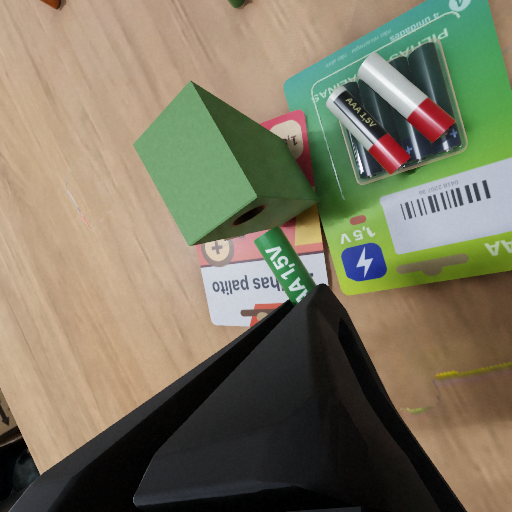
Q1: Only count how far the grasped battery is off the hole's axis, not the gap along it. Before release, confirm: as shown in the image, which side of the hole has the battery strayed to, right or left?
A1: Right
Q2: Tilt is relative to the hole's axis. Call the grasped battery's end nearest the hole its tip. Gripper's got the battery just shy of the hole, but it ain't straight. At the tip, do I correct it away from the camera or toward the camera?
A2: Away
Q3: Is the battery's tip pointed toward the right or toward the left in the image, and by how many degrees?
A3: Toward the left, 2°
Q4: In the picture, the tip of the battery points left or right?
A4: left
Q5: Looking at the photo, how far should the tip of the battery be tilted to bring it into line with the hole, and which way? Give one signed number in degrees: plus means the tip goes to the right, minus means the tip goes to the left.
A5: 2°
